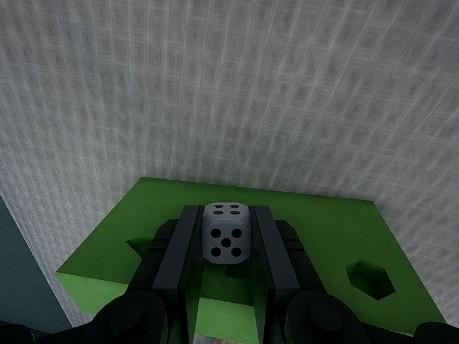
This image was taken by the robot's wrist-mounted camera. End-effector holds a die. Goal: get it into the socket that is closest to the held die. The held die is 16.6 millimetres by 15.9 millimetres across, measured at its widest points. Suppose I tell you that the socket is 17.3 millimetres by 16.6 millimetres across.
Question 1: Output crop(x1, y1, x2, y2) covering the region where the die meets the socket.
crop(140, 150, 300, 310)
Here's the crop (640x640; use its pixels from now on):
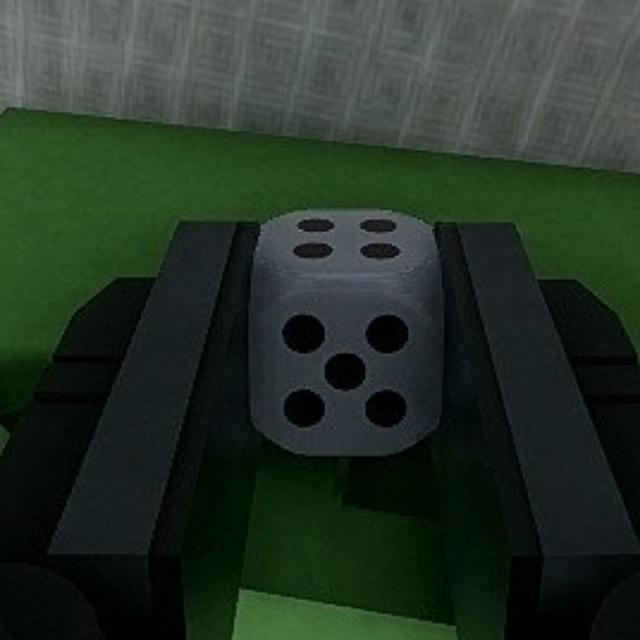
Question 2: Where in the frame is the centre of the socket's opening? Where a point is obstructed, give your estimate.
(435, 437)
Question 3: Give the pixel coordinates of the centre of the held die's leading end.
(345, 406)
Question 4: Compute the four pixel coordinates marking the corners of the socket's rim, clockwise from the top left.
(359, 356), (526, 379), (527, 535), (329, 503)
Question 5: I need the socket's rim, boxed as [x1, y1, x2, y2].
[329, 356, 527, 535]
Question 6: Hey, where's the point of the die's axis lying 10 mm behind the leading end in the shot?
(346, 306)
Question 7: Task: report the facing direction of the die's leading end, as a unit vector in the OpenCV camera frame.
[-0.01, 0.98, 0.22]
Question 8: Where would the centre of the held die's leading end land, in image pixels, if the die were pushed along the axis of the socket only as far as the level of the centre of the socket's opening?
(345, 436)
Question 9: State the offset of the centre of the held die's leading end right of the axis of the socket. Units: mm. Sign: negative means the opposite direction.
-9
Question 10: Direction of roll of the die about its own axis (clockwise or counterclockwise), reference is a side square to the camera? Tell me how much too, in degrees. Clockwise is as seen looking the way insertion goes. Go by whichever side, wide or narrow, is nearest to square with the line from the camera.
0°
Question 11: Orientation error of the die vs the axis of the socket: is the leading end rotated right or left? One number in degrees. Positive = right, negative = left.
+2
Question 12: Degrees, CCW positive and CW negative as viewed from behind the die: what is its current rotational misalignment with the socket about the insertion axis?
9°
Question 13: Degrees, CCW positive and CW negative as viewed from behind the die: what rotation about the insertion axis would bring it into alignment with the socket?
-9°
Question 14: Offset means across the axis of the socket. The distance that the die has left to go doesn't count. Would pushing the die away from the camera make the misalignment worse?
No
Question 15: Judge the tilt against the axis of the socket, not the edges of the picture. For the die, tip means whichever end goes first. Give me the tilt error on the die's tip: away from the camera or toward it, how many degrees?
Toward the camera, 20°
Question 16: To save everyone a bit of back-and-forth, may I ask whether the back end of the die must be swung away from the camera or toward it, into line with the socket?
Toward
